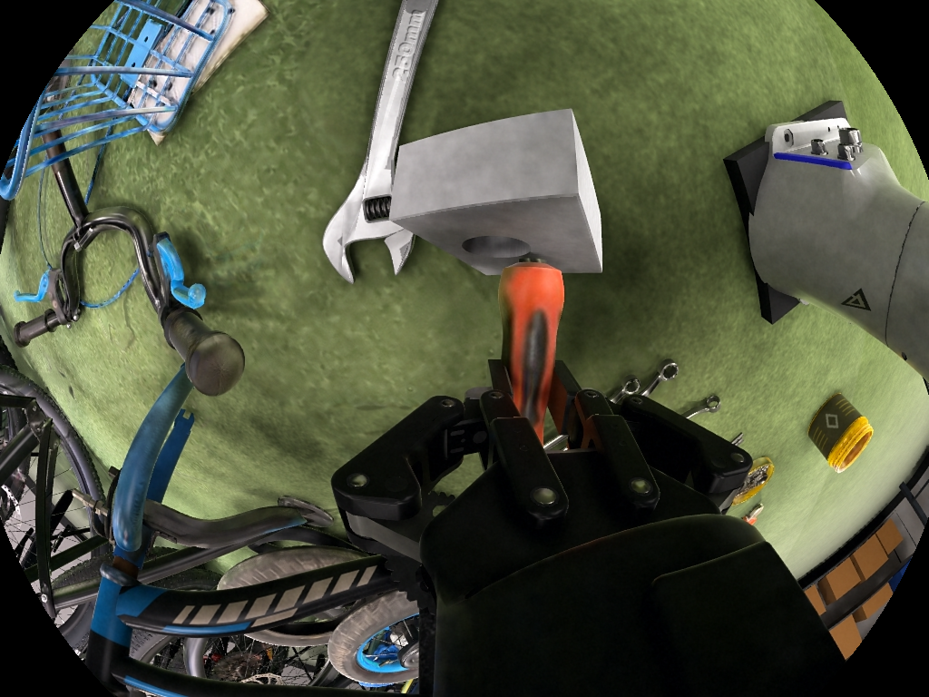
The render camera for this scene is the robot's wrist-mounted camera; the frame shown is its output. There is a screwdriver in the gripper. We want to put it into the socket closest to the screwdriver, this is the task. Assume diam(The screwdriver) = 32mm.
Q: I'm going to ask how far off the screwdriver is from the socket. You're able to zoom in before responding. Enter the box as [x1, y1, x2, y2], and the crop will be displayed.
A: [410, 140, 700, 430]
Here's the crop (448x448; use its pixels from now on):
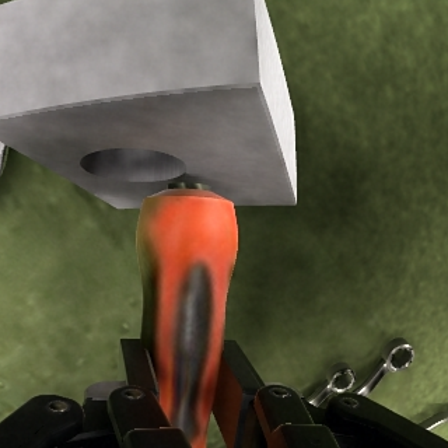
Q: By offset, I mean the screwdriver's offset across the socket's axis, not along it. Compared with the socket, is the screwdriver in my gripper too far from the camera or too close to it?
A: It's too far from the camera.
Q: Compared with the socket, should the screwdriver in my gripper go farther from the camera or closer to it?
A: It should go closer to the camera.
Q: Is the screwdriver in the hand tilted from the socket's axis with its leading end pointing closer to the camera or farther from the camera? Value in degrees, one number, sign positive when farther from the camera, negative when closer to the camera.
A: -8.4
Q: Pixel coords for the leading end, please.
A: [188, 185]
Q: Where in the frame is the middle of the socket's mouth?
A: [133, 166]
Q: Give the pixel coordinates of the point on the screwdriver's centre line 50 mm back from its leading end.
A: [181, 343]
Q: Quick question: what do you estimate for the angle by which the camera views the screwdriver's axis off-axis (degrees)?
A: 82.0 degrees
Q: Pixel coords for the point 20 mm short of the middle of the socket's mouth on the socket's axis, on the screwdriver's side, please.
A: [130, 228]
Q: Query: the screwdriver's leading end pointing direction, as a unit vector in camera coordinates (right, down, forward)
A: [0.03, -0.99, -0.13]
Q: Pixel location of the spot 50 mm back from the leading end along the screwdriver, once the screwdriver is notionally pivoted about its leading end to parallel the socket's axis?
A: [181, 345]
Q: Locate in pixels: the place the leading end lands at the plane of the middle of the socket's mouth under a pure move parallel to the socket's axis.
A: [188, 172]
